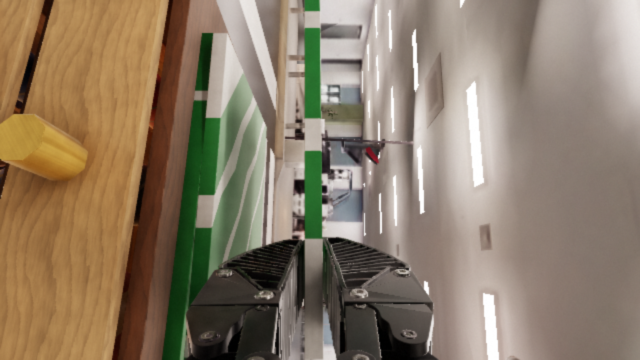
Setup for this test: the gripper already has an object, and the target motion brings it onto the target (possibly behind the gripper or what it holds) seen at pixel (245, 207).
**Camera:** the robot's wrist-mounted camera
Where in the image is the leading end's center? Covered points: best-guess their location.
(308, 187)
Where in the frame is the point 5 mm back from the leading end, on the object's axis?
(317, 187)
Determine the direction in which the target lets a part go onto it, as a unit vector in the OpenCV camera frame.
[-1.00, -0.01, 0.02]
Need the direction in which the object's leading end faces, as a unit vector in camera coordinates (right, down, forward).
[-1.00, 0.01, 0.00]
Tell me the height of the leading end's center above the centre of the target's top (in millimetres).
37.8
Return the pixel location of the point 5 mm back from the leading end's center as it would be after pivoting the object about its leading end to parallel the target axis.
(317, 187)
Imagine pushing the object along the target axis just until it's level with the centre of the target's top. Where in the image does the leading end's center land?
(242, 186)
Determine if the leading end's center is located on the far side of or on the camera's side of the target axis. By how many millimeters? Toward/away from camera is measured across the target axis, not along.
Unclear from this view: somewhere between 13.0 mm to the camera's side and 1.0 mm to the camera's side. A closer look or another angle would help.
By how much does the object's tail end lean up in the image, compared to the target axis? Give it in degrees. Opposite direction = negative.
+1
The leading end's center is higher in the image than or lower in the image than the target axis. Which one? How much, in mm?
12.3 mm higher
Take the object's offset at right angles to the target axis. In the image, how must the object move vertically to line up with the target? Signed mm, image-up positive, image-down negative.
-12.3 mm
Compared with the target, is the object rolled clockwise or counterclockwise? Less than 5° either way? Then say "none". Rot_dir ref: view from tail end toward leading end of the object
none
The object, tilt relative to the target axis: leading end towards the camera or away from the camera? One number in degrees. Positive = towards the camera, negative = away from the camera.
+1
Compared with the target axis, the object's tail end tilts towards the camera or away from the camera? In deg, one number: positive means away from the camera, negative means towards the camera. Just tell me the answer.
+1
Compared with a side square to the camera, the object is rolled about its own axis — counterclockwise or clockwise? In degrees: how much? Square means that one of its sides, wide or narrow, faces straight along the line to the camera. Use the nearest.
10° clockwise
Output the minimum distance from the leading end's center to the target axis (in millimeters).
14.9
